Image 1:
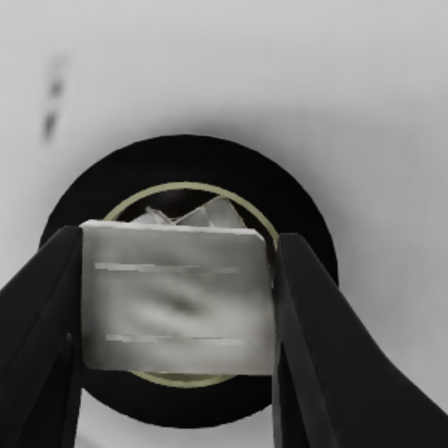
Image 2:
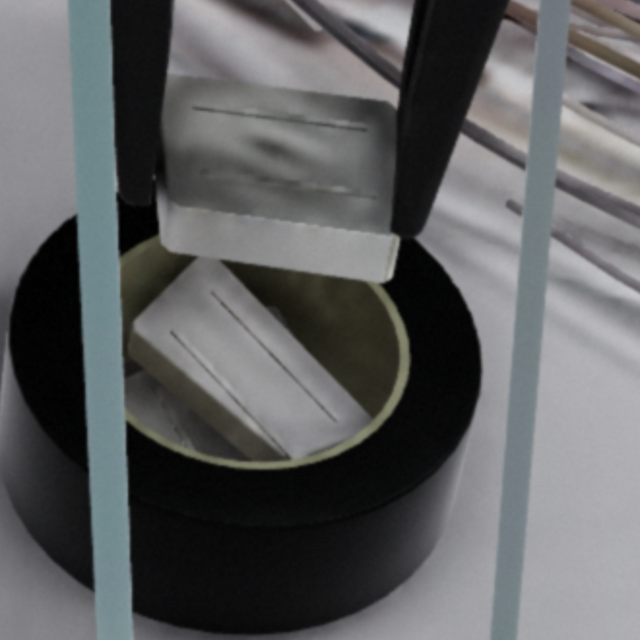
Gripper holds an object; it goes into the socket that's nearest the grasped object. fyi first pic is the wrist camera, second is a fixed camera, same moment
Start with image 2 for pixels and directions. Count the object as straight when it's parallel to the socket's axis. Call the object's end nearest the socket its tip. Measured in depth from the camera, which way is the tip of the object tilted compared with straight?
Away from the camera
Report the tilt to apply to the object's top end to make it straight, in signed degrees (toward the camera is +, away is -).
-2°
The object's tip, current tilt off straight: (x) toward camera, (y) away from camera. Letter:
y
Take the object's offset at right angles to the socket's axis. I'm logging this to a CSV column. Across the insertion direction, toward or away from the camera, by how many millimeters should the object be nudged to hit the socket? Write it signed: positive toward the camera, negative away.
-5.2
